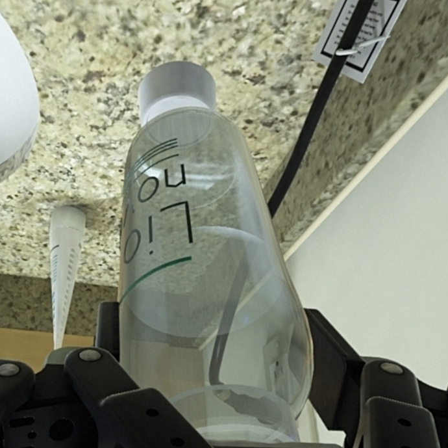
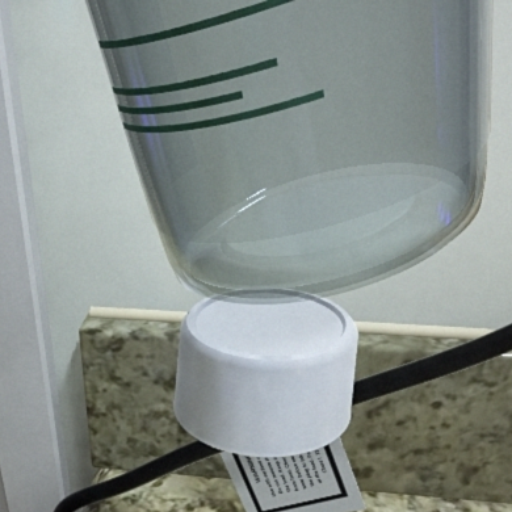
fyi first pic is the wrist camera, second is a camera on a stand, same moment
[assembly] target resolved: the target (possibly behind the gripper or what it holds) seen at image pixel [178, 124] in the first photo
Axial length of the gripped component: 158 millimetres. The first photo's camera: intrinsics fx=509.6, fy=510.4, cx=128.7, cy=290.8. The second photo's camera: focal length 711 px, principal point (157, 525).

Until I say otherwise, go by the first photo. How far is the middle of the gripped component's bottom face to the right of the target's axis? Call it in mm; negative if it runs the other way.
+3.1
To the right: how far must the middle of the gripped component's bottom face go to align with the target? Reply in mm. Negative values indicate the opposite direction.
-3.1
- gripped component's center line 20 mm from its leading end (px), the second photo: (301, 116)
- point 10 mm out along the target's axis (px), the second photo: (273, 268)
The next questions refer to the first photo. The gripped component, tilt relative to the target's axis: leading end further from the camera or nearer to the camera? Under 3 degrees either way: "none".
further
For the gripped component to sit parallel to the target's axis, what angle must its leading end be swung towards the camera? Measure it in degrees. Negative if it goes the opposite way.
+16
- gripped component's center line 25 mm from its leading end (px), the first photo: (190, 194)
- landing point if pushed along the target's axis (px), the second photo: (309, 308)
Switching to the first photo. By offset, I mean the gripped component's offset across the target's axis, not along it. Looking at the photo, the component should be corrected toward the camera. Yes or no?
Yes
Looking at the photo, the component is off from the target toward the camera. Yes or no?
No
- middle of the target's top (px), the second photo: (269, 319)
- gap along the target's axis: 14.4 mm
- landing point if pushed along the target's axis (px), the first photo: (185, 138)
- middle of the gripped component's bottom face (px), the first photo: (186, 161)
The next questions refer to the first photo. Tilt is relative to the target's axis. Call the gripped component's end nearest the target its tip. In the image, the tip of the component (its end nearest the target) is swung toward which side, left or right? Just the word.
left
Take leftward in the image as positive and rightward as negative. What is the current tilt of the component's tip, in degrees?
2°
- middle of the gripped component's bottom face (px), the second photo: (318, 234)
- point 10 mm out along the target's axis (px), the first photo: (178, 140)
